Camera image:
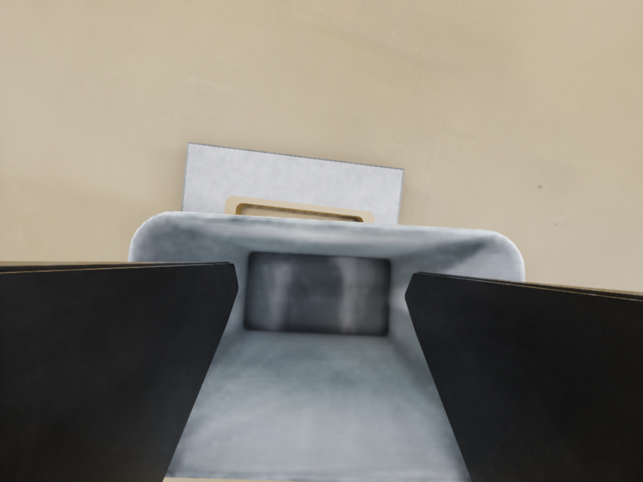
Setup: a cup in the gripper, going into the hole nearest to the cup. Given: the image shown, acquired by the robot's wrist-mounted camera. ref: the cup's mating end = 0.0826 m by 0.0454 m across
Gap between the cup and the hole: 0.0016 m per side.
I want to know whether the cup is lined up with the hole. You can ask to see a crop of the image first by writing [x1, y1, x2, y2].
[110, 112, 480, 482]
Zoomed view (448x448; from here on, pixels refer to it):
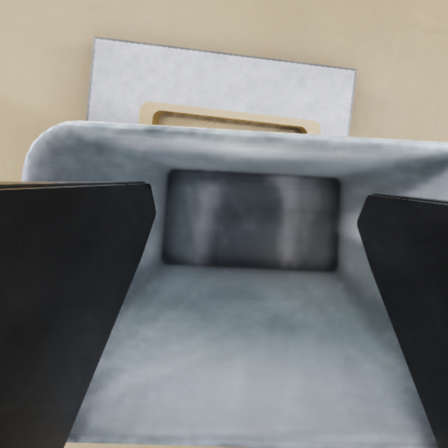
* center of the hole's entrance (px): [226, 162]
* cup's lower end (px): [252, 219]
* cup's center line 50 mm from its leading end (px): [255, 239]
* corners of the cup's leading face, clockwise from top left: [168, 168], [339, 177], [336, 271], [161, 263]
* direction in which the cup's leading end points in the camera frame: [-0.04, 0.07, 1.00]
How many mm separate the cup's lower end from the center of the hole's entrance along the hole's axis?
Can't tell exactly from nearly end-on: roughly 12 to 31 mm. A look from the side would help.
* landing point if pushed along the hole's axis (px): [250, 208]
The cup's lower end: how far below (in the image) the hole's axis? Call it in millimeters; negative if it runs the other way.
25.9
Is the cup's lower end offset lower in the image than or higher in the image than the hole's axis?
lower
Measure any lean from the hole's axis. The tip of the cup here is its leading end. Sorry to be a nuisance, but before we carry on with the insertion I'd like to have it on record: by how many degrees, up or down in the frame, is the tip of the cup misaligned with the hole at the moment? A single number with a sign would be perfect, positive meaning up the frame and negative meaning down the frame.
-6°
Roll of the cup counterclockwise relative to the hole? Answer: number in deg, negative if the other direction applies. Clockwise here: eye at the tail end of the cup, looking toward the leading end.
3
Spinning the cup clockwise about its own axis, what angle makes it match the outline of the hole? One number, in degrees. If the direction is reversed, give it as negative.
3
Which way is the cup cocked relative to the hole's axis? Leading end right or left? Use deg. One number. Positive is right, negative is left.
0
